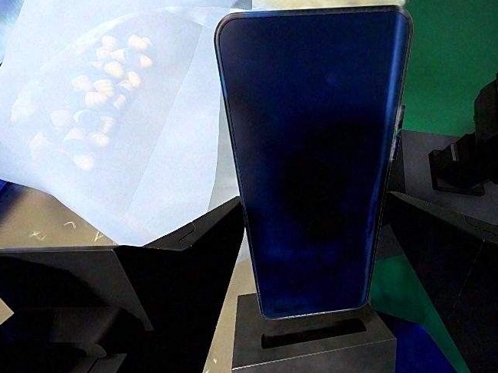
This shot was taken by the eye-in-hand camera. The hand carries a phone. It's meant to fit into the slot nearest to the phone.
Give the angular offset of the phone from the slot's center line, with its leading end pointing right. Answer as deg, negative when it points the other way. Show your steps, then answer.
Leading end at (314, 310)
50 mm back along its center line: (314, 252)
If it were straight, that would be at (312, 239)
The difference has a component of 1.2 px right
At about 1.71 px/mm, that's 1.2 / 1.71 = 0.7 mm
Its rear end leans asin(0.7 / 50) = 1° that way, so its leading end points left
So: -1
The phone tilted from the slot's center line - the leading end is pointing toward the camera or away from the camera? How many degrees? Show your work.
If it were straight, the phone would be seen about 51° from end-on
It's seen about 35° from end-on
Its rear end leans 51 - 35 = 16° toward the camera, so its leading end points away from the camera
So: Away, 16 degrees
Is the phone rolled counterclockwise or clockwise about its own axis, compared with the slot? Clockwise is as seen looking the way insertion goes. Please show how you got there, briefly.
Across its leading end, its midline runs from (267, 316) to (359, 304)
Matched to the slot, that would run from (267, 319) to (358, 301)
So it's rolled about 5° clockwise
So: Clockwise
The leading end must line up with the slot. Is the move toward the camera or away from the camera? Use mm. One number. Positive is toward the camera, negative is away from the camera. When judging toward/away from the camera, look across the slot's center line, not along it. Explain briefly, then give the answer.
Leading end at (314, 310), slot at (314, 332)
Gap along the axis ≈ 20.8 mm
Pushed straight in, it lands at (314, 337)
Its miss has a component of 5.0 px toward the camera
Scale that way ≈ 1.19 px/mm
Offset = 5.0 / 1.19 = 4.2 mm
So: -4.2
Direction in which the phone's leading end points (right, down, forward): [0.06, 0.89, 0.45]
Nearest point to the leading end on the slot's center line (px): (313, 306)
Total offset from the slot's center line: 4.2 mm
